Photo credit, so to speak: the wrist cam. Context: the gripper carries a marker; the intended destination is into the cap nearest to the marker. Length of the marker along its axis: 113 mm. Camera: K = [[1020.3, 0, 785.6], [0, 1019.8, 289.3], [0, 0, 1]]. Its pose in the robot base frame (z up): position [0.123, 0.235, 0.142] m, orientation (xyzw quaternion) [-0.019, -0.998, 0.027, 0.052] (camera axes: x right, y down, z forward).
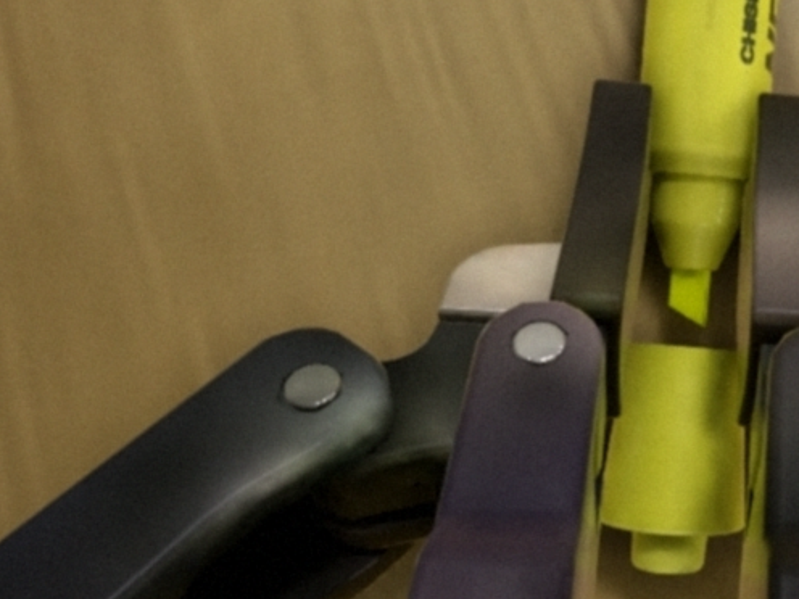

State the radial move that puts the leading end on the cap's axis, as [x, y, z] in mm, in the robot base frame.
[0.7, -0.1, 3.3]
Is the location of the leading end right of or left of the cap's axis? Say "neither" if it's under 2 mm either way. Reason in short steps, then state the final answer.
Leading end at [693, 325], cap at [686, 347]
Gap along the axis ≈ 3.0 mm
Pushed straight in, it lands at [691, 347]
Its miss has a component of 5.5 px right
Scale that way ≈ 7.7 px/mm
Offset = 5.5 / 7.7 = 0.7 mm
=> neither
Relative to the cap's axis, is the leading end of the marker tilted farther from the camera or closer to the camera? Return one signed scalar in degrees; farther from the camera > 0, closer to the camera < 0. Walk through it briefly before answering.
Leading end at [693, 325]
30 mm back along its center line: [712, 97]
If it were straight, that would be at [713, 102]
The difference has a component of 7.4 px closer to the camera
At about 1.87 px/mm, that's 7.4 / 1.87 = 4.0 mm
Its rear end leans asin(4.0 / 30) = 8° that way, so its leading end points farther from the camera
=> 8
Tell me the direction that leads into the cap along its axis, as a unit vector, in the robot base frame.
[0.12, 0.99, 0.00]
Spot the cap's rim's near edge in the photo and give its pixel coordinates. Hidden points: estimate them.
[686, 347]
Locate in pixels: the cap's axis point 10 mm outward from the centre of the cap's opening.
[692, 270]
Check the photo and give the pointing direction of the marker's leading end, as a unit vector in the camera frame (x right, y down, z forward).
[-0.09, 0.99, 0.06]
